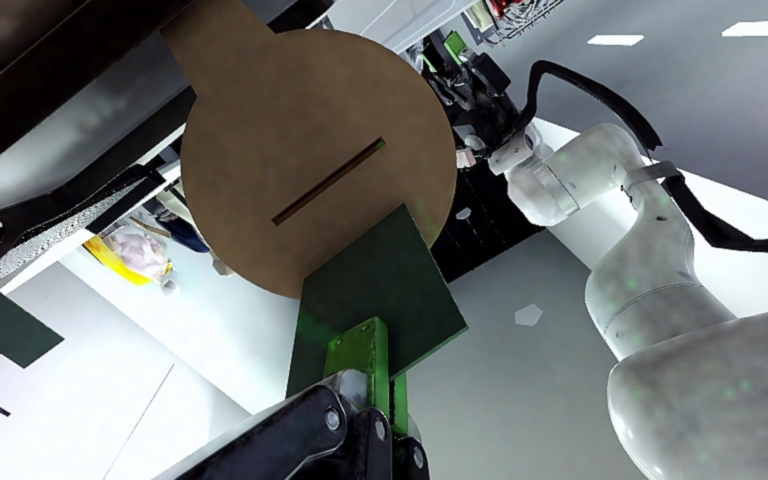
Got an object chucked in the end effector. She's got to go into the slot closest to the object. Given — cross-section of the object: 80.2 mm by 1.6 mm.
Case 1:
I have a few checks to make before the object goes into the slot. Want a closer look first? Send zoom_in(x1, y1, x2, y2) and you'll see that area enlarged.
zoom_in(180, 50, 470, 340)
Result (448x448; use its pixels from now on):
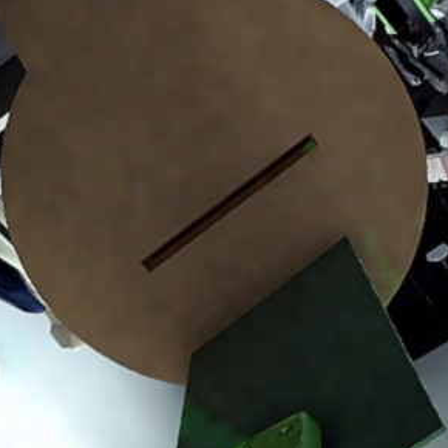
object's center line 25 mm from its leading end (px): (270,326)
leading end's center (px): (267,297)
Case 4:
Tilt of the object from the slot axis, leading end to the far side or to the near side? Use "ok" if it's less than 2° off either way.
near side
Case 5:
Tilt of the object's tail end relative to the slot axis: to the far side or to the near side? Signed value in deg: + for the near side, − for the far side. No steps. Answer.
-3
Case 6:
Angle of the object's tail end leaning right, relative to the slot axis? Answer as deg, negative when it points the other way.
-5
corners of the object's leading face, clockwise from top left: (191,353), (346,235), (348,238), (193,356)
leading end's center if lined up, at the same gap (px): (230,210)
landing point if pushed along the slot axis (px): (264,287)
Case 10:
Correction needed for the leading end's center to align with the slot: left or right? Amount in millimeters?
5 mm left
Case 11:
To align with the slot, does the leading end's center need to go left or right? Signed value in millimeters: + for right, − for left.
-5
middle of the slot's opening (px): (228,204)
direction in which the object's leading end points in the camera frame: [-0.11, -0.41, 0.91]
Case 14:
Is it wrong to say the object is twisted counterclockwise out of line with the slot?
No
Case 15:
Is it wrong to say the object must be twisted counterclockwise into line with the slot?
Yes
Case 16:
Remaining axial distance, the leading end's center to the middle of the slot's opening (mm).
Hard to tell from nearly end-on: about 0 to 18 mm. A look from the side would settle it.
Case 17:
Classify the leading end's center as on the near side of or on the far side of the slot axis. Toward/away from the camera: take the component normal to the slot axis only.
far side
